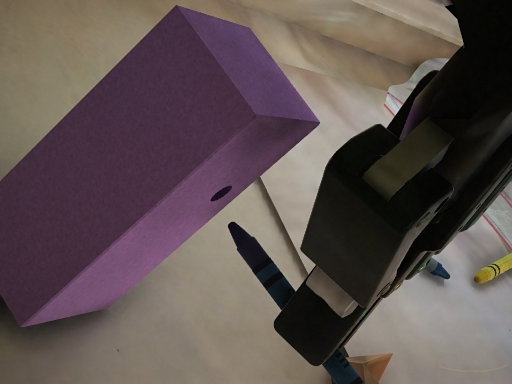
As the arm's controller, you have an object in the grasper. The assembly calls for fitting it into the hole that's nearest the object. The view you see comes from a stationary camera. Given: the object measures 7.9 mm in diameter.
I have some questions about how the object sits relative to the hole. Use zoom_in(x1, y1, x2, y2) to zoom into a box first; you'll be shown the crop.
zoom_in(140, 170, 280, 310)
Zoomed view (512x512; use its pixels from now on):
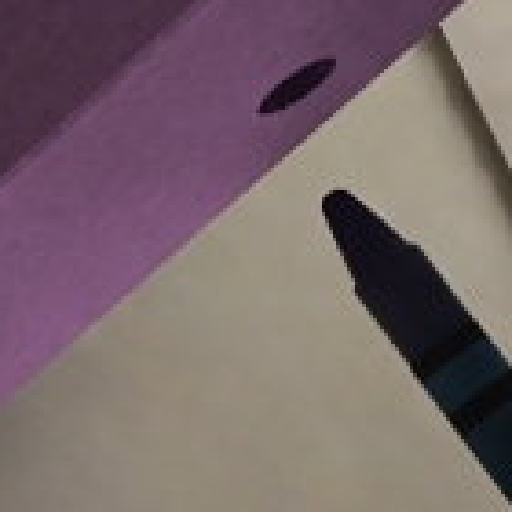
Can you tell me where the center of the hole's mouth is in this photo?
(297,86)
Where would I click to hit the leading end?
(329,192)
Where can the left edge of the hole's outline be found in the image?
(258,113)
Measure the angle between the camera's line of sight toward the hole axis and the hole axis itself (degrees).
75
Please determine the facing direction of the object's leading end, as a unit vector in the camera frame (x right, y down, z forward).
[-0.60, -0.78, 0.17]
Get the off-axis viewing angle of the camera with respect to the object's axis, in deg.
81
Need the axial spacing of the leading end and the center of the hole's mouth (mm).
8.3
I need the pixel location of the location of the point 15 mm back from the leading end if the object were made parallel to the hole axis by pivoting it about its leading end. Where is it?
(415,317)
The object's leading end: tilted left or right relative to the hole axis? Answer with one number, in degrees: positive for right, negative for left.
-2
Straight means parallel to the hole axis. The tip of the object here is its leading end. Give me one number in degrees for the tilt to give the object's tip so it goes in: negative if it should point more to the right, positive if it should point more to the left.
-2°
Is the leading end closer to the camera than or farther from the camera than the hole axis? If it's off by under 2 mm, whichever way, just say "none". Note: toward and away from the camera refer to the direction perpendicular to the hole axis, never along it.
Farther
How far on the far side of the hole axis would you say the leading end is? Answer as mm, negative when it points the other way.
8.4
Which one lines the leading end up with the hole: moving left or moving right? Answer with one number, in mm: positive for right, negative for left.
3.3
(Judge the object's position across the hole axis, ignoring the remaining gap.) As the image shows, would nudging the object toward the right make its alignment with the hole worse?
No
